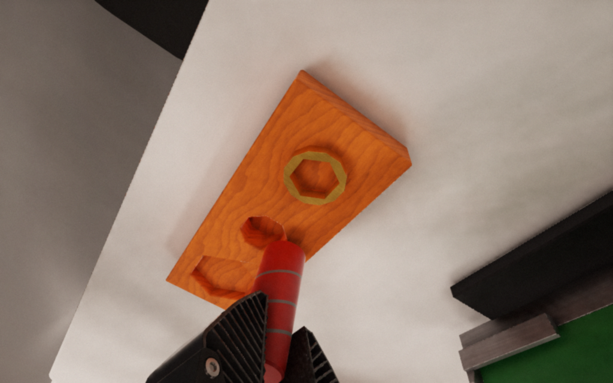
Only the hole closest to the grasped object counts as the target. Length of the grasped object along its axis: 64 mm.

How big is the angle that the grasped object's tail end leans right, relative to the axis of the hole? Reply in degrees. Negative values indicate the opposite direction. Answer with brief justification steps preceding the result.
Leading end at [285, 254]
30 mm back along its center line: [273, 299]
If it were straight, that would be at [273, 299]
The difference has a component of 0.2 px right
At about 2.03 px/mm, that's 0.2 / 2.03 = 0.1 mm
Its tail end leans asin(0.1 / 30) = 0° that way
Answer: 0
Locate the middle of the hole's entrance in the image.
[263, 234]
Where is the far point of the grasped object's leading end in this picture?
[280, 267]
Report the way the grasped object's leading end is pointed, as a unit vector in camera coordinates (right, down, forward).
[0.13, -0.58, 0.81]
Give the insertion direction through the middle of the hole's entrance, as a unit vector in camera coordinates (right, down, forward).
[0.13, -0.57, 0.81]
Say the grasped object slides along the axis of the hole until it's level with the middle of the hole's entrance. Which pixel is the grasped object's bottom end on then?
[287, 244]
